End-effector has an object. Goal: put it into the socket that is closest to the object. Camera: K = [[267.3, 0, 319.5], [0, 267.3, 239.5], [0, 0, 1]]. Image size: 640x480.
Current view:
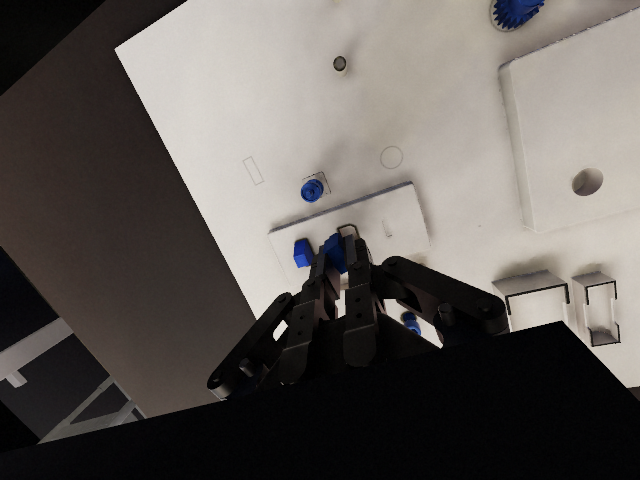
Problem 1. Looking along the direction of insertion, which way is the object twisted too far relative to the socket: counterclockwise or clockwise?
counterclockwise
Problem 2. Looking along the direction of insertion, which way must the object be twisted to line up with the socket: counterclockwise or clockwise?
clockwise
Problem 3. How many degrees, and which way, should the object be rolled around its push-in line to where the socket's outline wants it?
16° clockwise.
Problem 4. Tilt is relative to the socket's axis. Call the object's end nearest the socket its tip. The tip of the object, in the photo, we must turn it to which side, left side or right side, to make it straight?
right
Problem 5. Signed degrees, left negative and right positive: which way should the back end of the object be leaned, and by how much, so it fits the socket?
-5°
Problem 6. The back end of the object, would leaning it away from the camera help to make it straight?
No
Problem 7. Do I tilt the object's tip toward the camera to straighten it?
No.
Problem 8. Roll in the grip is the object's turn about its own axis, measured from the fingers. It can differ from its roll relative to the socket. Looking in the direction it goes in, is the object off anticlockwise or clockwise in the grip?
anticlockwise
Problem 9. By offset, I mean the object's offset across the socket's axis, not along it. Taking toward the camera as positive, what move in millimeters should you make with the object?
1.9 mm
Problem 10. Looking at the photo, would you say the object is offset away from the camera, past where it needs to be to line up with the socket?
Yes
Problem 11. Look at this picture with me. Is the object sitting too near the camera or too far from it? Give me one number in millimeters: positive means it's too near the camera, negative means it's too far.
-1.9 mm
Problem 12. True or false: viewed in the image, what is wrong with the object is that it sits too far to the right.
False
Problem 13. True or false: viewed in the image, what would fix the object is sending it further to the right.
True
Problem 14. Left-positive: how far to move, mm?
-7.2 mm
